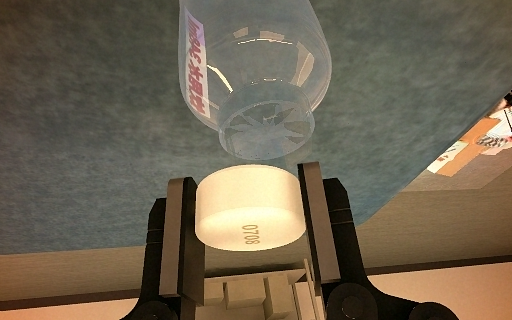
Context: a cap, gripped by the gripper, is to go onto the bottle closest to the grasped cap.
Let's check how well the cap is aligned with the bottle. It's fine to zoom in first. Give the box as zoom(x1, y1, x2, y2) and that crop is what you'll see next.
zoom(130, 60, 370, 300)
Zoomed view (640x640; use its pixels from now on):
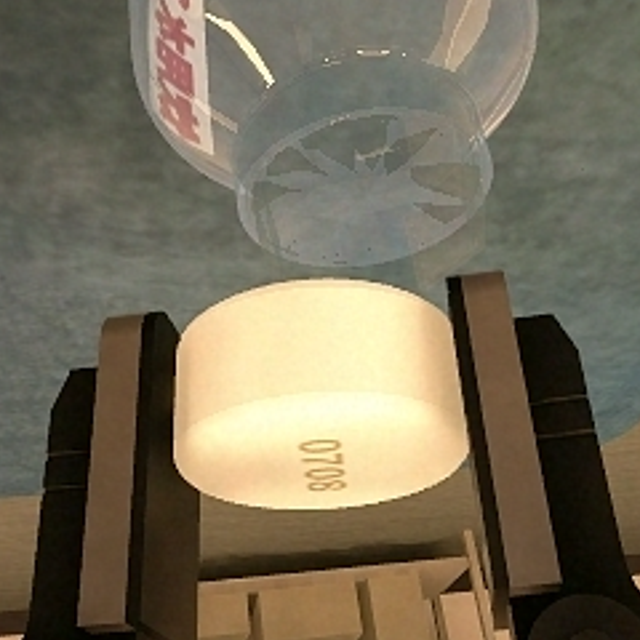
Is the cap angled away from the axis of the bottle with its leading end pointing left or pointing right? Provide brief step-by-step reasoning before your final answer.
Leading end at x=317, y=344
10 mm back along its center line: x=320, y=416
If it were straight, that would be at x=327, y=415
The difference has a component of 7.1 px left
At about 8.05 px/mm, that's 7.1 / 8.05 = 0.9 mm
Its tail end leans asin(0.9 / 10) = 5° that way, so its leading end points right
Answer: Right
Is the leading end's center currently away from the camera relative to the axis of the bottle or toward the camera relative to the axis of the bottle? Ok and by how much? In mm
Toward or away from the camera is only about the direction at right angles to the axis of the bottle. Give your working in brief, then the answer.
Leading end at x=317, y=344, bottle at x=375, y=244
Gap along the axis ≈ 8.8 mm
Pushed straight on, it lands at x=308, y=287
Its miss has a component of 30.6 px away from the camera
Scale that way ≈ 4.11 px/mm
Offset = 30.6 / 4.11 = 7.4 mm
Answer: 7.4 mm away
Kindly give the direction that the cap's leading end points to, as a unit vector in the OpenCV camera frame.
[-0.06, -0.85, 0.52]
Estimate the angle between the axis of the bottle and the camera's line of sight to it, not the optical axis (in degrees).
56
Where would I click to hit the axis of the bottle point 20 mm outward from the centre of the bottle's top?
x=403, y=384
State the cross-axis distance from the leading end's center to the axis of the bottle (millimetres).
12.2
